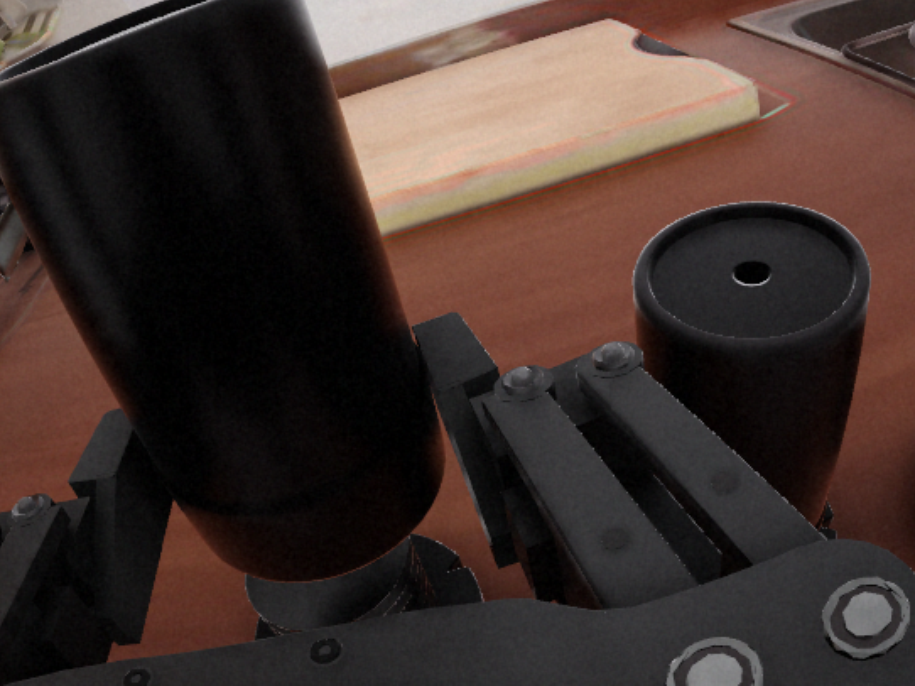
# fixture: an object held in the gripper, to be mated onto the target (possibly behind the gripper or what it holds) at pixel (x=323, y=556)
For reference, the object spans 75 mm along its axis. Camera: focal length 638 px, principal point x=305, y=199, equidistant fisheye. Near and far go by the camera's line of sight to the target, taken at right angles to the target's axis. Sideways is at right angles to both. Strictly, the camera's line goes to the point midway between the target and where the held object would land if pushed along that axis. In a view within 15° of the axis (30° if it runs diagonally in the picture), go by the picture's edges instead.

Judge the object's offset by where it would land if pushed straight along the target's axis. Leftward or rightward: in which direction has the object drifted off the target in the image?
Rightward

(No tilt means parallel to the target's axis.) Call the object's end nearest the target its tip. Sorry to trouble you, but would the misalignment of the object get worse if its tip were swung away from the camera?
Yes

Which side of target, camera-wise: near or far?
Near.

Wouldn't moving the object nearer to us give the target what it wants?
No

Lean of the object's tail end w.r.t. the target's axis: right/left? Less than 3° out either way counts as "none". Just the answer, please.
none

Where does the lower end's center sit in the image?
x=316, y=473

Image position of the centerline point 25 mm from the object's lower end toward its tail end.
x=266, y=363

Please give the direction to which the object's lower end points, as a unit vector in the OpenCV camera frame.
[0.29, 0.87, 0.40]

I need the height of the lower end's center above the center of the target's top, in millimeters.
30.3 mm

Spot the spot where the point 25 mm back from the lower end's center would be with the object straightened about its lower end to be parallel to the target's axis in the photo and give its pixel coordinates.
x=258, y=360

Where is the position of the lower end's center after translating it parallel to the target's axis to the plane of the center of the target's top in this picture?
x=367, y=568
